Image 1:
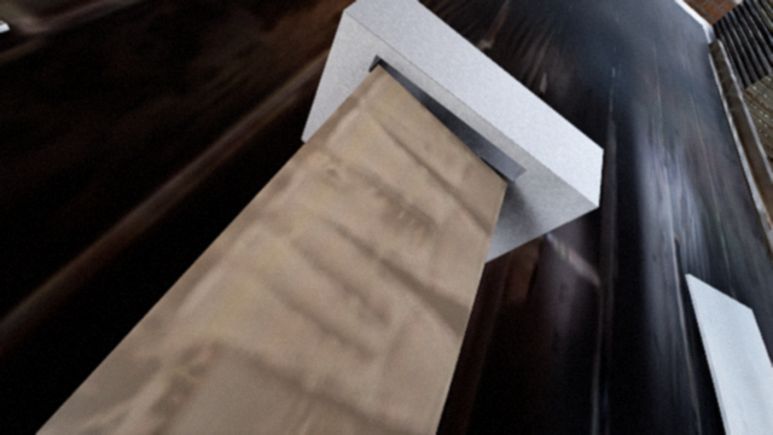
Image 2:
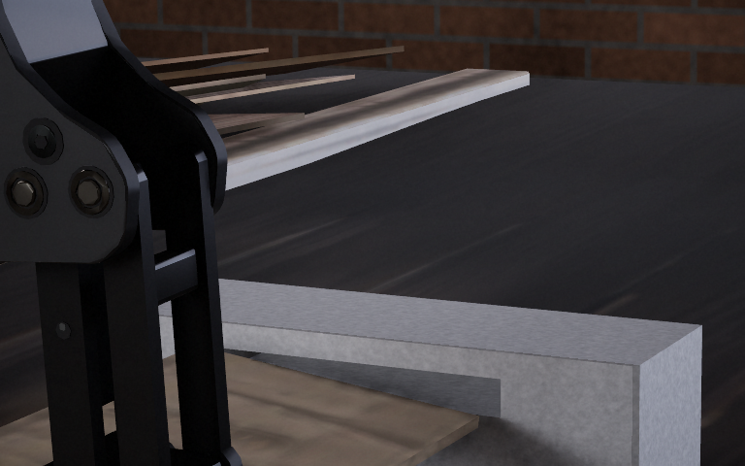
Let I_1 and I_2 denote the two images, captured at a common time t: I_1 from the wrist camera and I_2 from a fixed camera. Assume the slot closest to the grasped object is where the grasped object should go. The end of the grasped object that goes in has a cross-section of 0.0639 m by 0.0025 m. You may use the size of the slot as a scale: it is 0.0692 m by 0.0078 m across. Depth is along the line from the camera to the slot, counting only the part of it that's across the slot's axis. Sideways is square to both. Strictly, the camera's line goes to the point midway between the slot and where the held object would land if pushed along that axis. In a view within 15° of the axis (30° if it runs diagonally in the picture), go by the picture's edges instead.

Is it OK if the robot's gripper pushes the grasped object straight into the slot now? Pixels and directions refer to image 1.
Not yet. Roll the grasped object 7 degrees counterclockwise, as seen from its rear end. Then slide it straight in.
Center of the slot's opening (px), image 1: (448, 121)
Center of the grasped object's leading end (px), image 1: (444, 129)
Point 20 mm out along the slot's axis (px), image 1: (429, 152)
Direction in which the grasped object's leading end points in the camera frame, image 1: [0.40, -0.71, 0.59]
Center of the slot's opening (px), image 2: (344, 380)
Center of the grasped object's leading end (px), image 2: (333, 385)
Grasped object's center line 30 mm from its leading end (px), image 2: (262, 420)
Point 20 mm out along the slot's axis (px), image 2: (297, 404)
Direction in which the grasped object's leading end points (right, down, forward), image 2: [0.43, -0.17, 0.89]
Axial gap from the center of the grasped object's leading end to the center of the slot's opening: 5.5 mm
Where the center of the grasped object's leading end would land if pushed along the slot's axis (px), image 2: (345, 378)
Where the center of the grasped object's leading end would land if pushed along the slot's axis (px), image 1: (449, 121)
